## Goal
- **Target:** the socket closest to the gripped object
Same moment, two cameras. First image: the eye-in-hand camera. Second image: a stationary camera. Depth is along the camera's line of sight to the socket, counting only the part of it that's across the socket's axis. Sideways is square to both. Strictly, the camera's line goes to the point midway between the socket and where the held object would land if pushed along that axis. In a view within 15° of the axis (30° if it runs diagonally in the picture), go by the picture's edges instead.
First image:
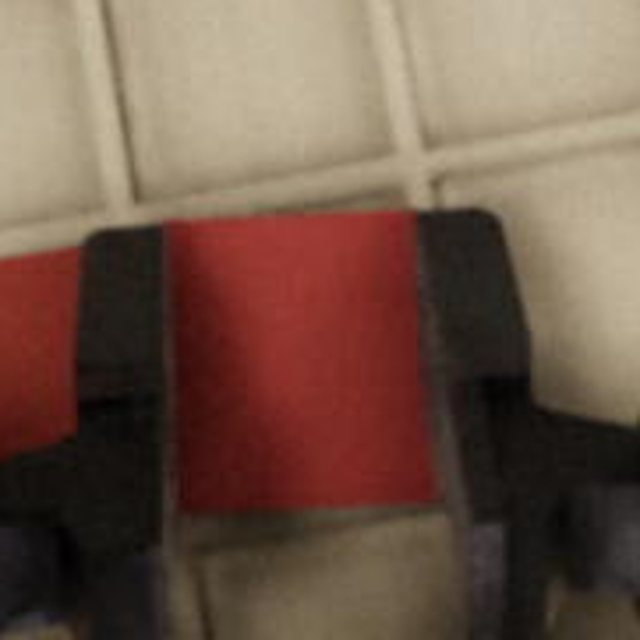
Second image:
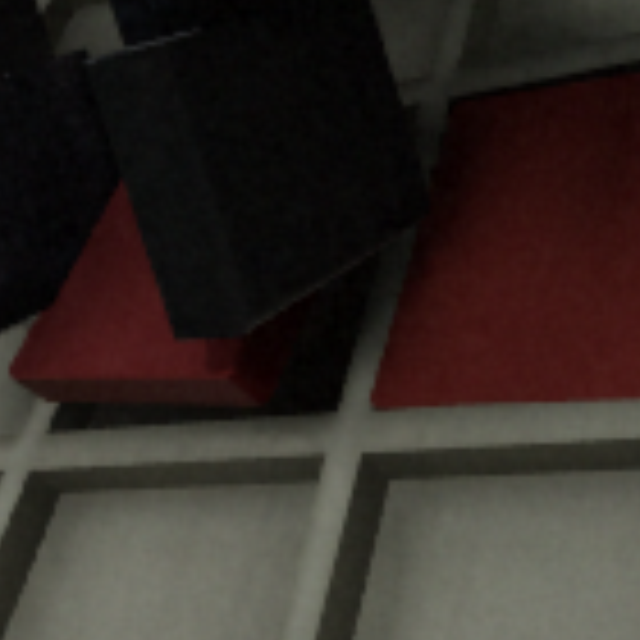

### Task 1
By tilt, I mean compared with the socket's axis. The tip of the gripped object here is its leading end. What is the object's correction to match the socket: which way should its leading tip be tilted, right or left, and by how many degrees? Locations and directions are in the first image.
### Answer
Right, 7 degrees

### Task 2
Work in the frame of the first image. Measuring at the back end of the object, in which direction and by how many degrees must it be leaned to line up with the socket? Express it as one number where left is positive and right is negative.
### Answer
+7°

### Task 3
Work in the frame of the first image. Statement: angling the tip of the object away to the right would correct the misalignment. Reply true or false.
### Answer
true

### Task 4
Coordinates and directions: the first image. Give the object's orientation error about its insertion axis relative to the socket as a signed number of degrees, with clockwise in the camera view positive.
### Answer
8°

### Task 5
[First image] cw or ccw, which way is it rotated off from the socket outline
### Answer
cw

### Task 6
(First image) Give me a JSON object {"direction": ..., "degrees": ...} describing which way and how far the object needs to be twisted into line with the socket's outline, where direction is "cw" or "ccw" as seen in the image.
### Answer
{"direction": "ccw", "degrees": 8}
